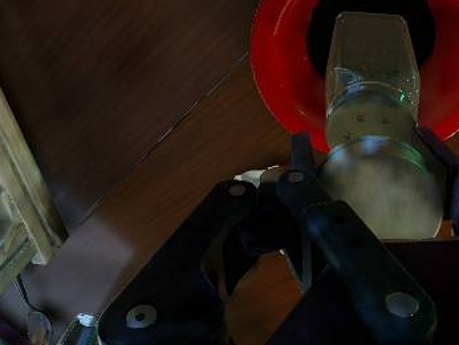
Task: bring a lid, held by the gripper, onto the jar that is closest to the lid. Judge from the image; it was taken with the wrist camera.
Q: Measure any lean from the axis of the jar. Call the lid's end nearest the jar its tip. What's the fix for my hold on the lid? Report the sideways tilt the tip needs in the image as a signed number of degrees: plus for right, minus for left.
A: 10°

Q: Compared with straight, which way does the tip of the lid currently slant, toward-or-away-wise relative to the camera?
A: Away from the camera

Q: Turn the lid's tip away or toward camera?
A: toward
